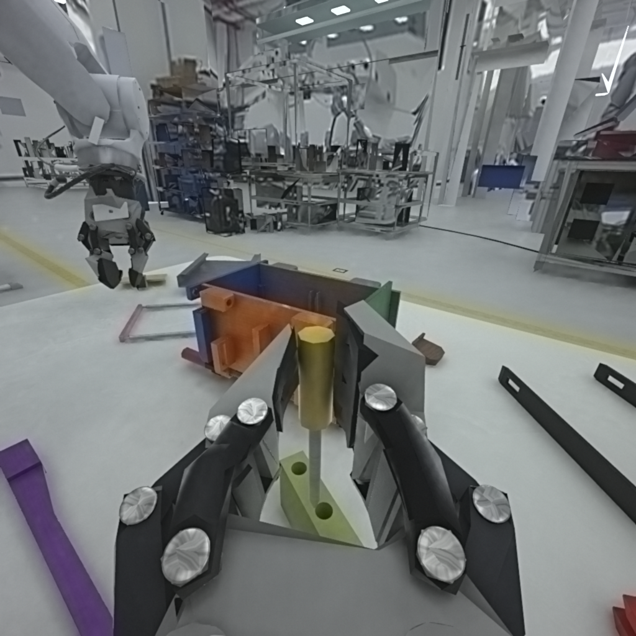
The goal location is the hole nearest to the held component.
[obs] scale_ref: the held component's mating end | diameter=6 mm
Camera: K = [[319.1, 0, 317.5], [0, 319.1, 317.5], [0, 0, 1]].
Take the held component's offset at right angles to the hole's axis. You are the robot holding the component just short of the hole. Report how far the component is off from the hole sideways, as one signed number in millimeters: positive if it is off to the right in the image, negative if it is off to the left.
-5.4 mm
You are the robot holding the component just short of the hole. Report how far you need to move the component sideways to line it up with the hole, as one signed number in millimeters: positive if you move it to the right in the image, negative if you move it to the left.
+5.4 mm
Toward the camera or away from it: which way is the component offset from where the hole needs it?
Toward
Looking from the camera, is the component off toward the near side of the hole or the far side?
Near side
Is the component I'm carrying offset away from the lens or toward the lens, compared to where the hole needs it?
It's offset toward the lens.
